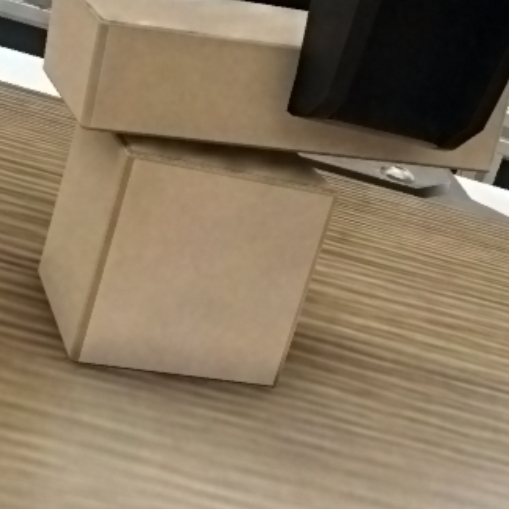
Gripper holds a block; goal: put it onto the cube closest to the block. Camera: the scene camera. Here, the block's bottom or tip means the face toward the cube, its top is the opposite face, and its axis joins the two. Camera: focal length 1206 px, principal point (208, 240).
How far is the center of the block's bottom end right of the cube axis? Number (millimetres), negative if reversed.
7

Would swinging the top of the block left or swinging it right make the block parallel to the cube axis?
right

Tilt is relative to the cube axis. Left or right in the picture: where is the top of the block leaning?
Left

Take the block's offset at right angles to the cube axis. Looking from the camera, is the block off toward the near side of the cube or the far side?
Far side

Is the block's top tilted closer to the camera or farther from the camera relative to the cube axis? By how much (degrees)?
1.8 deg closer

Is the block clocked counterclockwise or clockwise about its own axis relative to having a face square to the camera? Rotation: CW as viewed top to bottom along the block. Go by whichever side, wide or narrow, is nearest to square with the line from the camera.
counterclockwise
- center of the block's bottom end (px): (266, 121)
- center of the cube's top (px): (207, 137)
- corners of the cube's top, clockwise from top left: (82, 85), (272, 126), (344, 193), (126, 151)
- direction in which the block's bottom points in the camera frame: [-0.20, 0.92, 0.34]
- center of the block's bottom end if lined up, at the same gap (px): (214, 115)
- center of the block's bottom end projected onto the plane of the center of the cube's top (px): (260, 142)
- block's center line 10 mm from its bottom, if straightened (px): (287, 54)
